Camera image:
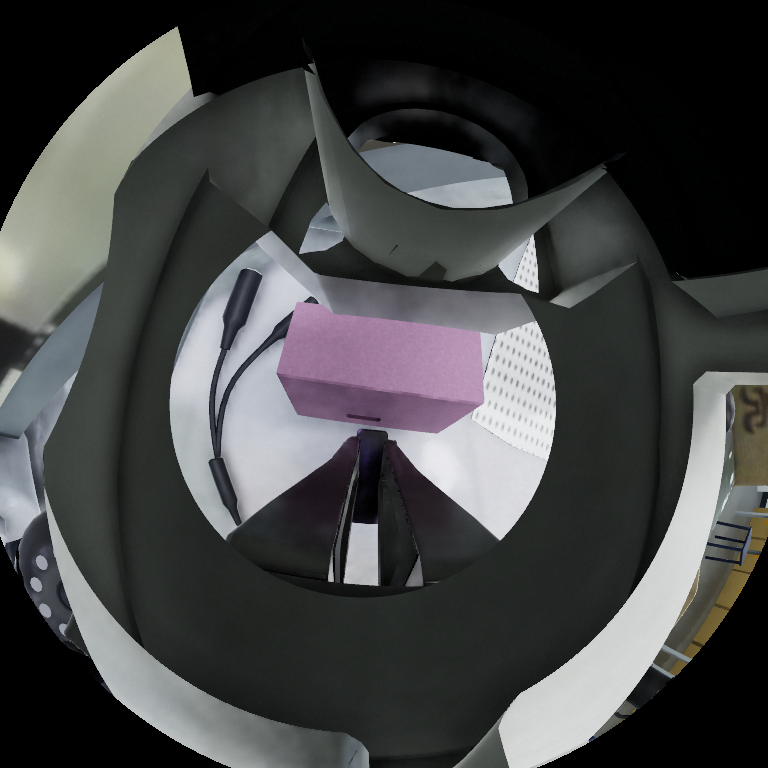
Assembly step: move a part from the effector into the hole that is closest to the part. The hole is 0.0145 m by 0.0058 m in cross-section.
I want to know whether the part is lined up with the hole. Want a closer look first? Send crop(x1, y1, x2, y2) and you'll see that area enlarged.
crop(310, 390, 460, 540)
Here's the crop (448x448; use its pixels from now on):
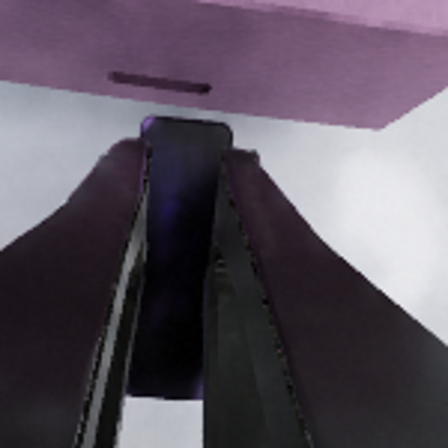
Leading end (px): (187, 118)
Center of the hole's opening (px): (159, 83)
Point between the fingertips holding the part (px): (181, 181)
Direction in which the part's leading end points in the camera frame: [0.09, -0.97, 0.22]
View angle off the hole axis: 75.0°
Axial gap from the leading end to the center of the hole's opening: 5.0 mm
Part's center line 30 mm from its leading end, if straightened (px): (163, 339)
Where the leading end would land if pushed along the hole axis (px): (191, 83)
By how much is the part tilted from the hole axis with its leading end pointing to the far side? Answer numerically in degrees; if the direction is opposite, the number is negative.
-9.3
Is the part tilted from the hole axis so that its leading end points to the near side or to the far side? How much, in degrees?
Near side, 9.3°
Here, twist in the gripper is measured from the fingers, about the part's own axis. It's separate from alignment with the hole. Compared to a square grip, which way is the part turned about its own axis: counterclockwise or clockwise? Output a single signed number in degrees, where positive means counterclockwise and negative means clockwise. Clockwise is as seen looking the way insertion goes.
-0.5
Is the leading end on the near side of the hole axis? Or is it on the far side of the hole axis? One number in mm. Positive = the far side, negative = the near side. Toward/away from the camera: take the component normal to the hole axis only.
-2.0
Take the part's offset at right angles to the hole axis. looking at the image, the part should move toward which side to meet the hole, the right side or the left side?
the left side
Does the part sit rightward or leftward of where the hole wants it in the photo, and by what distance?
Rightward, 4.4 mm
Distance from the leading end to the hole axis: 4.9 mm
